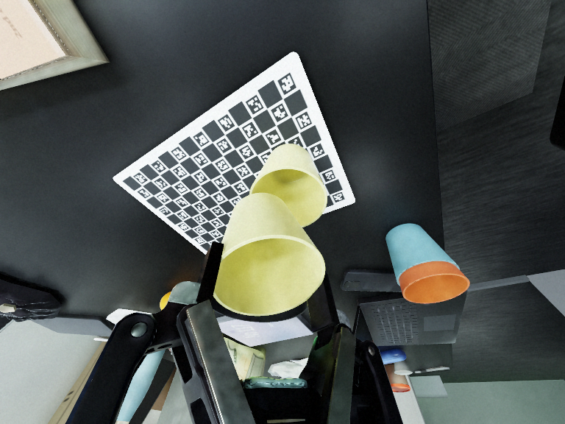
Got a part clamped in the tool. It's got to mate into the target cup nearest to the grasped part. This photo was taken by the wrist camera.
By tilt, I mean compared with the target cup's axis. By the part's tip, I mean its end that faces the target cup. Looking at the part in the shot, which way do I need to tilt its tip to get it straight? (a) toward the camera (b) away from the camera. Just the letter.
a
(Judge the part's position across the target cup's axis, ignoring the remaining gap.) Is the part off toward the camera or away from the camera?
away from the camera
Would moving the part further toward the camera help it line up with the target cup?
Yes
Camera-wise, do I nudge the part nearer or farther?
nearer
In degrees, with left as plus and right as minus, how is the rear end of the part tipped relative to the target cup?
-12°
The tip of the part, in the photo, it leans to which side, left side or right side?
left
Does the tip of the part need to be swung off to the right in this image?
Yes.
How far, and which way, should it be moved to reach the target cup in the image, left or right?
25 mm right
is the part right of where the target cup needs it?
no
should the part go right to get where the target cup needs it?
yes
